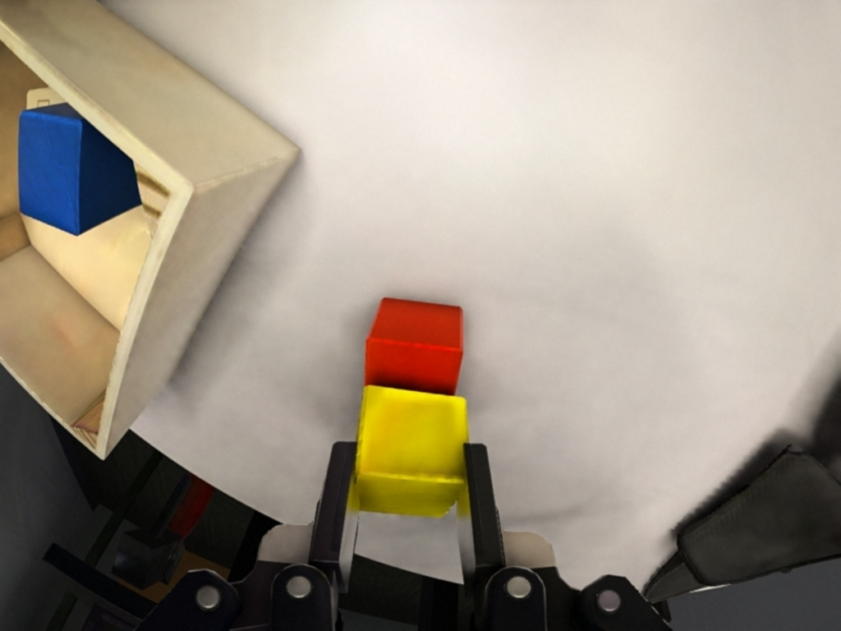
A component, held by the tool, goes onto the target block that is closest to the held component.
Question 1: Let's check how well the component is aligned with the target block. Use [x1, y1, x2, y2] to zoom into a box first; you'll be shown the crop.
[280, 260, 540, 520]
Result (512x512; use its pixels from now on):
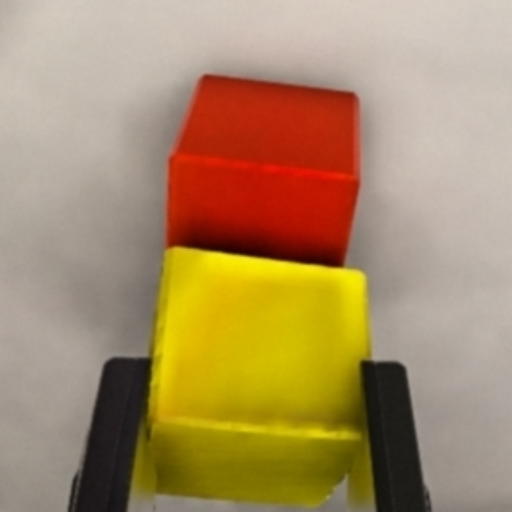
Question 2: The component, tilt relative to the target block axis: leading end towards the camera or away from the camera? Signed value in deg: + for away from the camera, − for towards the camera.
-14
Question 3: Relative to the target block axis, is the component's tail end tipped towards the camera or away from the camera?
away
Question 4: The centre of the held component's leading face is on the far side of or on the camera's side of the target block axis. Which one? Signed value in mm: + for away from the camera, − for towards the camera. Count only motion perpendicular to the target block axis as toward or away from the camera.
9
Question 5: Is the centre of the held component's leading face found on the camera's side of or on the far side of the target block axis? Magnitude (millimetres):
far side, 9 mm
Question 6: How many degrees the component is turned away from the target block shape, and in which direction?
8° clockwise
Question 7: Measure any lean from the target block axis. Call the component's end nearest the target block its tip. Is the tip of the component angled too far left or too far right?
Too far left
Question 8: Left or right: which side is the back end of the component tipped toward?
Right
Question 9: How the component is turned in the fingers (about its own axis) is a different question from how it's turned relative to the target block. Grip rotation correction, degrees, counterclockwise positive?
+10°
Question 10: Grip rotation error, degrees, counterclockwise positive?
-10°
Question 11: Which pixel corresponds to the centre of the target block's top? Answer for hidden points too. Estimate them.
(255, 242)
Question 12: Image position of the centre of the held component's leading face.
(250, 309)
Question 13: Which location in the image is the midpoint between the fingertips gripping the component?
(254, 403)
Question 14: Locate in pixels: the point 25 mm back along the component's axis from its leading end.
(247, 453)
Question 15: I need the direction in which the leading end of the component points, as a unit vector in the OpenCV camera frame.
[0.00, -0.69, 0.73]
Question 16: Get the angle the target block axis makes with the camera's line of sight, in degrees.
39°
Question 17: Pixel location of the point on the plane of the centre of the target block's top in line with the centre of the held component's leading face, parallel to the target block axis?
(253, 286)
